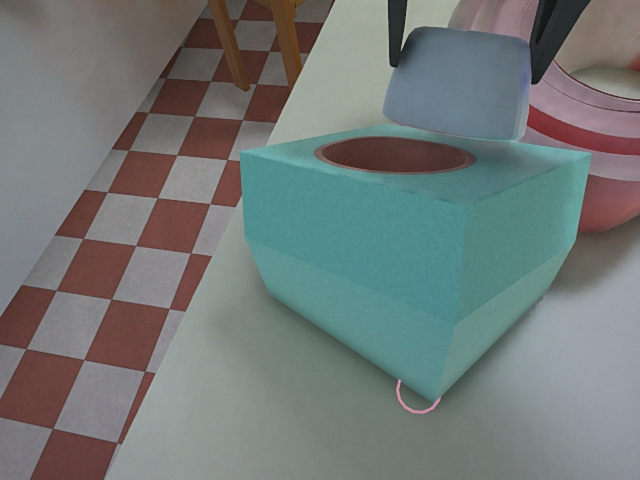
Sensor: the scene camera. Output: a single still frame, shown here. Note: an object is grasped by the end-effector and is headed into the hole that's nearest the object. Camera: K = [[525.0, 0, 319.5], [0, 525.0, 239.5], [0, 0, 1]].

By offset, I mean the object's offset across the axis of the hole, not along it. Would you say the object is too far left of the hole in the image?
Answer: No
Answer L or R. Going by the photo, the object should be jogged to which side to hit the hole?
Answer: L
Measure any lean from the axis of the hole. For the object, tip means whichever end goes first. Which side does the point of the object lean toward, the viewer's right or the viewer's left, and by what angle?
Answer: The viewer's left, 7°
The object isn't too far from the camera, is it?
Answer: Yes, it is.
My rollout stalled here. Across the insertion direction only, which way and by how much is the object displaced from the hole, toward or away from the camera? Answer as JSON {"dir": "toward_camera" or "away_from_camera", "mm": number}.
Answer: {"dir": "away_from_camera", "mm": 12.9}
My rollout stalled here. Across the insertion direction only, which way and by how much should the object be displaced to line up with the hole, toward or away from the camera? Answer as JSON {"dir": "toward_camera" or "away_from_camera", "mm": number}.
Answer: {"dir": "toward_camera", "mm": 12.9}
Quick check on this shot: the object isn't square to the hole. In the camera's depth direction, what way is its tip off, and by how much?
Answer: Toward the camera, 2°
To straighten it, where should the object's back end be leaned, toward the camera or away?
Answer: It should be leaned toward the camera.
